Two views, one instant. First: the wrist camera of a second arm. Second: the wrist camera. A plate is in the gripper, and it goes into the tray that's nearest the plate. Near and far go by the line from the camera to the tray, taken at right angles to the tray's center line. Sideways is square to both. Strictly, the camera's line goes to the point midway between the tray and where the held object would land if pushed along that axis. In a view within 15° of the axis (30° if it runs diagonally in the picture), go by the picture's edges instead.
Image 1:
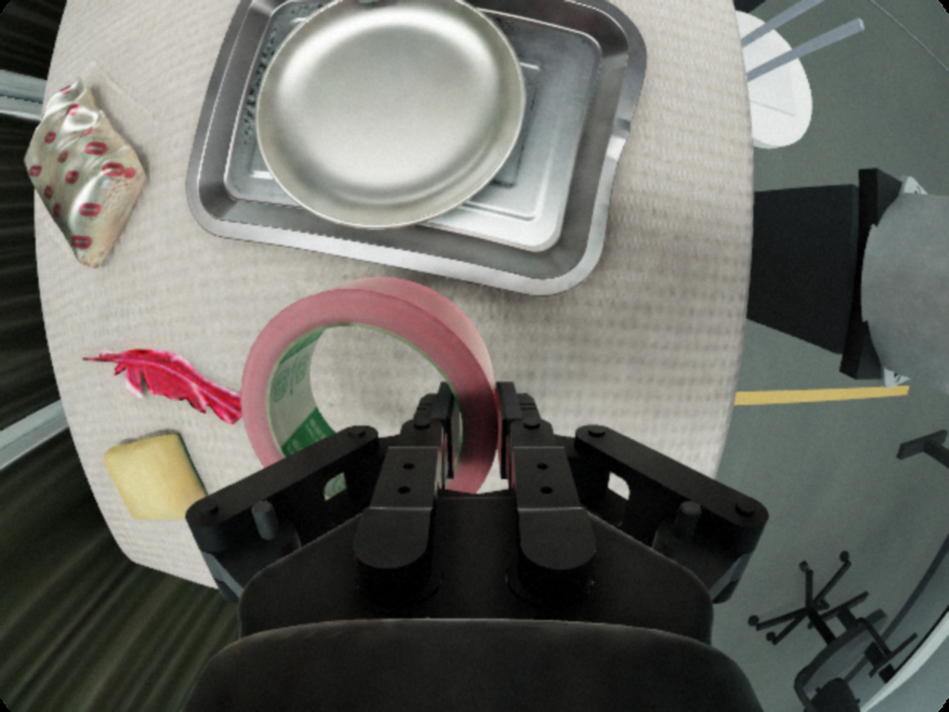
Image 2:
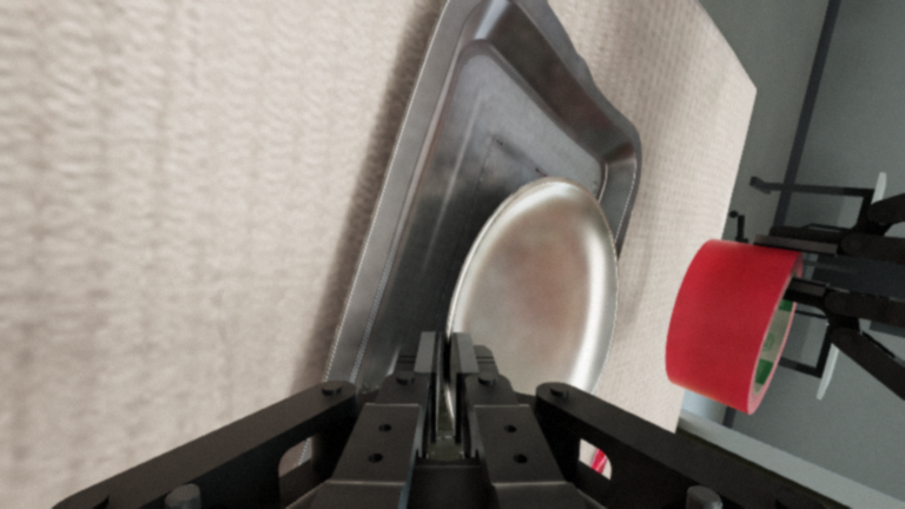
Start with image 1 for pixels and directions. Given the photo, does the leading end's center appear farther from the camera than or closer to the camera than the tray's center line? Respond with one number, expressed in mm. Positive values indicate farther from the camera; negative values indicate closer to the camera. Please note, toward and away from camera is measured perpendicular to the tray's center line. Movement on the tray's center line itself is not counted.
-5

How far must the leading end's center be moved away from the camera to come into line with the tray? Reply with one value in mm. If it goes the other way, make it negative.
5

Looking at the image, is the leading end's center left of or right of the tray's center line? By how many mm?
left, 6 mm

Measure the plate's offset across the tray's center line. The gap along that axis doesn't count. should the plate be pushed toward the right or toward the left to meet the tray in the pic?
toward the right
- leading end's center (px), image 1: (387, 101)
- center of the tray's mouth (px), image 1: (395, 93)
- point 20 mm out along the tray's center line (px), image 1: (387, 80)
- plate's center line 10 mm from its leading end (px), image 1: (385, 95)
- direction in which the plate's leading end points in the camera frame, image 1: [-0.08, -0.28, 0.96]
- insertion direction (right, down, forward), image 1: [0.00, -0.28, 0.96]
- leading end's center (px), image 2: (530, 319)
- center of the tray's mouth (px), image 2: (512, 311)
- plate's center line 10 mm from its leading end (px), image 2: (547, 323)
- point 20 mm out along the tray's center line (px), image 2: (546, 324)
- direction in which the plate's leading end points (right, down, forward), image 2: [-0.69, -0.11, 0.72]
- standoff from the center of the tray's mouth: 6 mm
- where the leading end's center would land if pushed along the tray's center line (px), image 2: (520, 315)
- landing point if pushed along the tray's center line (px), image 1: (390, 105)
